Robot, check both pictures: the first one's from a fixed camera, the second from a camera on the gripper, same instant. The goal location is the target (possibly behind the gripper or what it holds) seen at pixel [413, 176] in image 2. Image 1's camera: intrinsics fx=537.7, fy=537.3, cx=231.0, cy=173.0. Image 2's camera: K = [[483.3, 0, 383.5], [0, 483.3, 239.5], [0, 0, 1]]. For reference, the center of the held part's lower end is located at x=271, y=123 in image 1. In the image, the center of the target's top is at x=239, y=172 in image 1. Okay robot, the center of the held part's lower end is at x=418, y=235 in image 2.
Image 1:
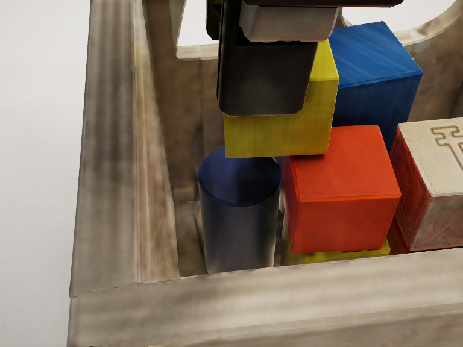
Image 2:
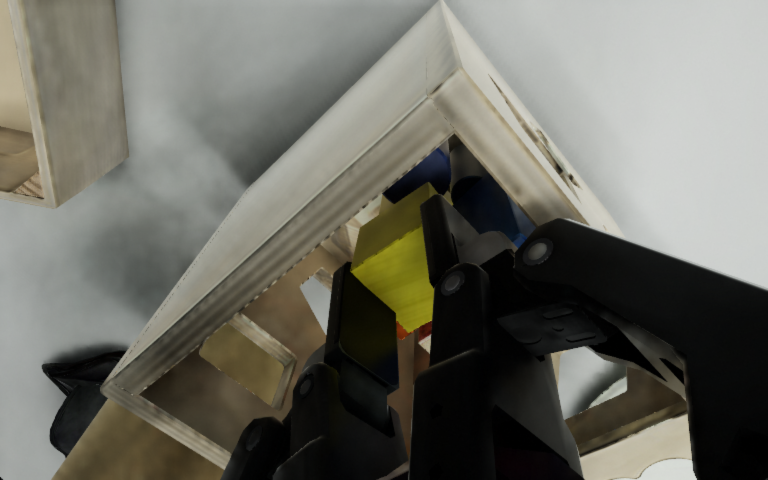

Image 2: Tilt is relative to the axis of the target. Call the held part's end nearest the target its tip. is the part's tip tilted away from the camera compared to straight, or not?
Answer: yes

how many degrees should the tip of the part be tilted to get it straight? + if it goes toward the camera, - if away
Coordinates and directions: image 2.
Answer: +1.6°

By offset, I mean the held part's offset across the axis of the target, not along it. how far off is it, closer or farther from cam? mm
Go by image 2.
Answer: farther, 10.1 mm

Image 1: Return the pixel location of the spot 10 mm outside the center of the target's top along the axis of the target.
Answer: x=239, y=152

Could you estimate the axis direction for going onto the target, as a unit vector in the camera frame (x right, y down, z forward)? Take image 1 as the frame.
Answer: [0.01, 0.66, 0.75]

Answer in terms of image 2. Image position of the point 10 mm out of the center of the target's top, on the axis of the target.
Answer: x=412, y=187

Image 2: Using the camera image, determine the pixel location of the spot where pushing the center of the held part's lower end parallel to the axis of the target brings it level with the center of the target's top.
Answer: x=419, y=200

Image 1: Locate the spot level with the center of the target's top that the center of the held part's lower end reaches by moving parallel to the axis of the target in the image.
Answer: x=268, y=180

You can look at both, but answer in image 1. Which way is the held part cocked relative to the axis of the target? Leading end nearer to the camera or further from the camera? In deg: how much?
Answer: 1.5 degrees nearer
